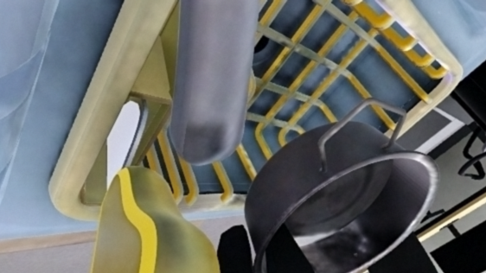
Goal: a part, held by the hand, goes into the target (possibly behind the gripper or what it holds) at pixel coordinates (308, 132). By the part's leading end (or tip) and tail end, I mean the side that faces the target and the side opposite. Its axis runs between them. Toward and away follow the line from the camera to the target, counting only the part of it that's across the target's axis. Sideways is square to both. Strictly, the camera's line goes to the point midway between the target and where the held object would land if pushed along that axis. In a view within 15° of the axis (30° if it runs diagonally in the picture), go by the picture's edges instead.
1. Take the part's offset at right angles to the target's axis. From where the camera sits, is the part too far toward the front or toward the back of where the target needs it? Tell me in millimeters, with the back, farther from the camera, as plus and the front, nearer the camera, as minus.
+25.1 mm
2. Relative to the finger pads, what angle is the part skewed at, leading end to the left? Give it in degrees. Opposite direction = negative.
13
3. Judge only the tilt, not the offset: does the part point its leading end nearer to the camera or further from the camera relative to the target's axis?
Further
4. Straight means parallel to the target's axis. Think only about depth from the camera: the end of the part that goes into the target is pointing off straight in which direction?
Away from the camera
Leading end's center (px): [316, 184]
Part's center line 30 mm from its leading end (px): [346, 227]
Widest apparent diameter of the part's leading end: 156 px
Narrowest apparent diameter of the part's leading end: 91 px
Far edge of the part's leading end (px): [339, 214]
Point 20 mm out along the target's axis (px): [330, 164]
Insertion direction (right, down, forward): [-0.46, -0.80, 0.38]
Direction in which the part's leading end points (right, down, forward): [-0.40, -0.68, 0.62]
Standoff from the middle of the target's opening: 15.9 mm
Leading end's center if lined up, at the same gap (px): [325, 157]
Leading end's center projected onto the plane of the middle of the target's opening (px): [302, 161]
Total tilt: 16 degrees
